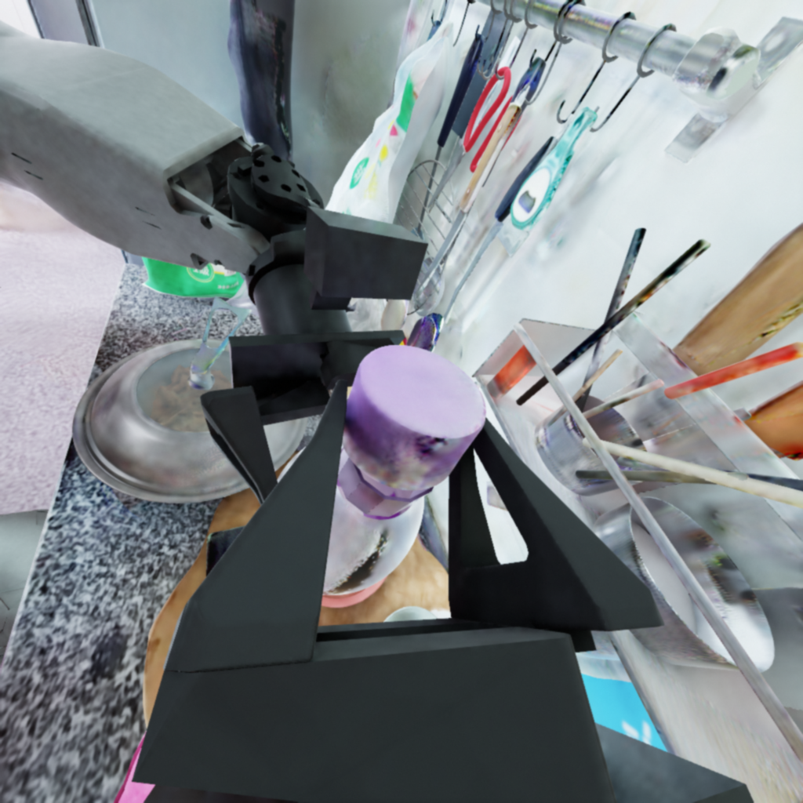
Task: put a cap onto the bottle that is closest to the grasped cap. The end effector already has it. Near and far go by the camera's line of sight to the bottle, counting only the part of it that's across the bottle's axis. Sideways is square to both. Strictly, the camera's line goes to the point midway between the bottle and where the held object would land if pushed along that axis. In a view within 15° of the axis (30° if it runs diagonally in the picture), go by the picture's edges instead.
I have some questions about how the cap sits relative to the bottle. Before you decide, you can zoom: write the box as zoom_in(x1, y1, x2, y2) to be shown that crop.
zoom_in(240, 350, 460, 570)
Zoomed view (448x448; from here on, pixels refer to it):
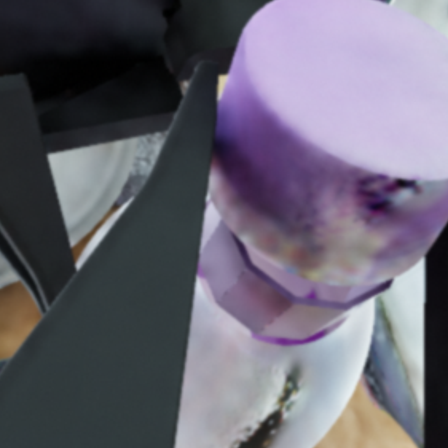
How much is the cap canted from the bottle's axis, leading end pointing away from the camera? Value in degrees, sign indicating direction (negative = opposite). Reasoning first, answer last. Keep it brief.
Leading end at (326, 172)
20 mm back along its center line: (362, 102)
If it were straight, that would be at (369, 119)
The difference has a component of 9.3 px farther from the camera
At about 4.2 px/mm, that's 9.3 / 4.2 = 2.2 mm
Its top leans asin(2.2 / 20) = 6° that way, so its leading end points closer to the camera
Answer: -6
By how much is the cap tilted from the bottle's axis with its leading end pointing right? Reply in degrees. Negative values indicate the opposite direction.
9
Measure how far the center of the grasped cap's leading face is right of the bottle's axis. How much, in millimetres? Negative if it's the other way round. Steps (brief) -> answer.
Leading end at (326, 172), bottle at (322, 208)
Gap along the axis ≈ 11.4 mm
Pushed straight on, it lands at (305, 197)
Its miss has a component of 20.0 px left
Scale that way ≈ 4.72 px/mm
Offset = 20.0 / 4.72 = 4.2 mm
Answer: -4.2
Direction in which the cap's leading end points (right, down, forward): [-0.32, 0.69, 0.65]
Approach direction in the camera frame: [-0.38, 0.55, 0.75]
